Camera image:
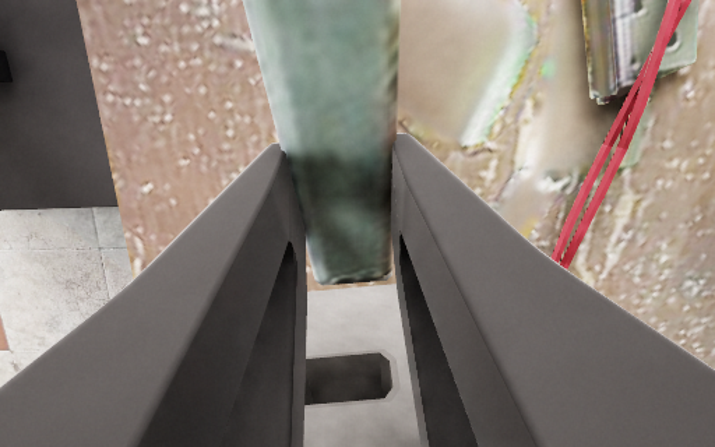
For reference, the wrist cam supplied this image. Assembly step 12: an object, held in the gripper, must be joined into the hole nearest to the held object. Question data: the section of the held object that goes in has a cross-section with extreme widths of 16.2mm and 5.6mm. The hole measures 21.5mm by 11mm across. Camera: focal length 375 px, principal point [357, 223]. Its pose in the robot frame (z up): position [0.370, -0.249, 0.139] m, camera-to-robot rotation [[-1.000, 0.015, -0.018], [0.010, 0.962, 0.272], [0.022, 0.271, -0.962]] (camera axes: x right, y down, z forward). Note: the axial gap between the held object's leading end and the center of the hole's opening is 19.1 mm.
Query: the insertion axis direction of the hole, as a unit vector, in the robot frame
[-0.07, 0.95, -0.31]

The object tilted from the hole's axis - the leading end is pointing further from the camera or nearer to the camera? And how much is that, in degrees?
15 degrees further

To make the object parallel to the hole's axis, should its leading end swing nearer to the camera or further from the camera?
Nearer

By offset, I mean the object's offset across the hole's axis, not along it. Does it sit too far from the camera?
Yes.

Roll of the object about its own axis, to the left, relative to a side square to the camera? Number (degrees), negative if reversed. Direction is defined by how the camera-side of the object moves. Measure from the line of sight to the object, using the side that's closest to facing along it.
+1

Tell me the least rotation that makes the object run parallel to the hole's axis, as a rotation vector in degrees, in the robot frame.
[15, 1, 1]

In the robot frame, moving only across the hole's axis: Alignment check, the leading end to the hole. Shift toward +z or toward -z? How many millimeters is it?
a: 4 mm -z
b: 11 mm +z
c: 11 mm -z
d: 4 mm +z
b

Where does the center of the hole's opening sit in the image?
[340, 377]

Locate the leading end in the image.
[353, 272]

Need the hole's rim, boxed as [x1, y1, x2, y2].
[289, 352, 393, 405]

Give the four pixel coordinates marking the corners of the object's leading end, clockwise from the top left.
[315, 264], [390, 257], [393, 280], [315, 287]

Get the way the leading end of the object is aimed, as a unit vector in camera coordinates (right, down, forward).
[0.05, 0.65, 0.76]

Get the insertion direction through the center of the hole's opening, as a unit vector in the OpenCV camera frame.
[0.08, 0.83, 0.56]

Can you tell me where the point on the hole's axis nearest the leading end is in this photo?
[330, 316]

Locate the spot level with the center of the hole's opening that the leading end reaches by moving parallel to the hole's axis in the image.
[360, 332]
